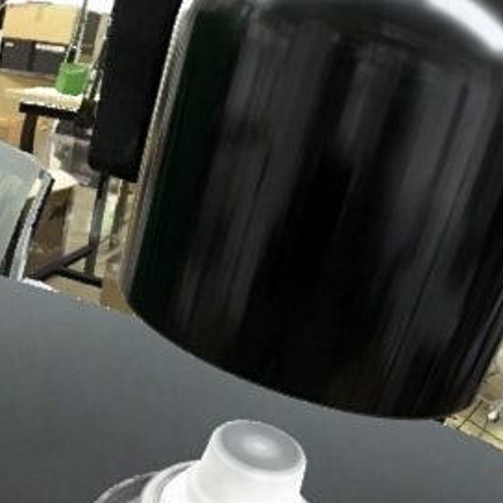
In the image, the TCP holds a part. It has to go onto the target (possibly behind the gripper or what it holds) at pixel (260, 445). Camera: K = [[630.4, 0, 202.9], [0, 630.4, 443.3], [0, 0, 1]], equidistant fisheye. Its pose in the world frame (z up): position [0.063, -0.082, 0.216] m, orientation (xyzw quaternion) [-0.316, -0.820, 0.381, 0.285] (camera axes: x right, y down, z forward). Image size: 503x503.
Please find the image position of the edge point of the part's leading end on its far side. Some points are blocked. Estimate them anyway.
(319, 269)
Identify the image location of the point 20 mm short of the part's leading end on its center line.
(348, 180)
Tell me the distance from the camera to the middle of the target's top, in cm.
9.6 cm
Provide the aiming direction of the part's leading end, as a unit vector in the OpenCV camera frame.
[-0.23, 0.81, 0.54]
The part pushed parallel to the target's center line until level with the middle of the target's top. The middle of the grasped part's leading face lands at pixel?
(264, 436)
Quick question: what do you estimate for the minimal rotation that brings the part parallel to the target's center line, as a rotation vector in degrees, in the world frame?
[0, 0, 0]
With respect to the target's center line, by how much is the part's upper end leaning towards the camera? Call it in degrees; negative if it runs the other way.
0
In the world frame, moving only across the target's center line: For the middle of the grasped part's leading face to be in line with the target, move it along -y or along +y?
+y
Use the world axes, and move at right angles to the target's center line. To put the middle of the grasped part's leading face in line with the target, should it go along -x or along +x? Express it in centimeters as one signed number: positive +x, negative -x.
0.26
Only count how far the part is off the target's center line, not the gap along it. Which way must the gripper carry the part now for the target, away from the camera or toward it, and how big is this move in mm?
Toward the camera, 2.9 mm.
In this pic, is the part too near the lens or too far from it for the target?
Too far
